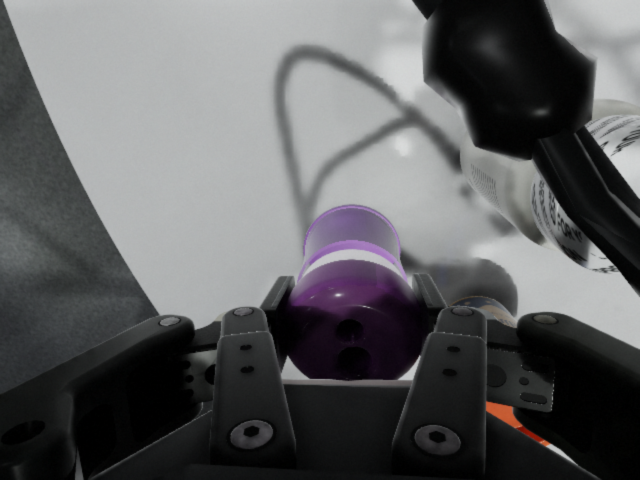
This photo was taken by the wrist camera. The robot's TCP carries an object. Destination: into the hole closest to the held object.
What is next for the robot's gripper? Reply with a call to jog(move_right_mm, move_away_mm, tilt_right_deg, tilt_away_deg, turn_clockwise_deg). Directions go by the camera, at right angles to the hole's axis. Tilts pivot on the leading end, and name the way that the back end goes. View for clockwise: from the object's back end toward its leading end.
jog(-0.2, 2.5, 1, -6, 0)
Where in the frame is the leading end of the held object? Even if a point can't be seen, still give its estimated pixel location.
x=352, y=296
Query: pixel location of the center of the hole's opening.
x=351, y=292
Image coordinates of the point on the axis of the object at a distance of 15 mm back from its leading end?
x=352, y=322
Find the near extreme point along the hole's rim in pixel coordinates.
x=351, y=242
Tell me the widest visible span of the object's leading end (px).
108
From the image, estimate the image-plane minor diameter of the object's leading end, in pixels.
89
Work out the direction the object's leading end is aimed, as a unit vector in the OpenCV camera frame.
[0.07, -0.46, 0.89]
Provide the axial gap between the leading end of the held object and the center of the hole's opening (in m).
0.0082
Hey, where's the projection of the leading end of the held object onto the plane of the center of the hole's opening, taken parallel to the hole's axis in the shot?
x=352, y=286
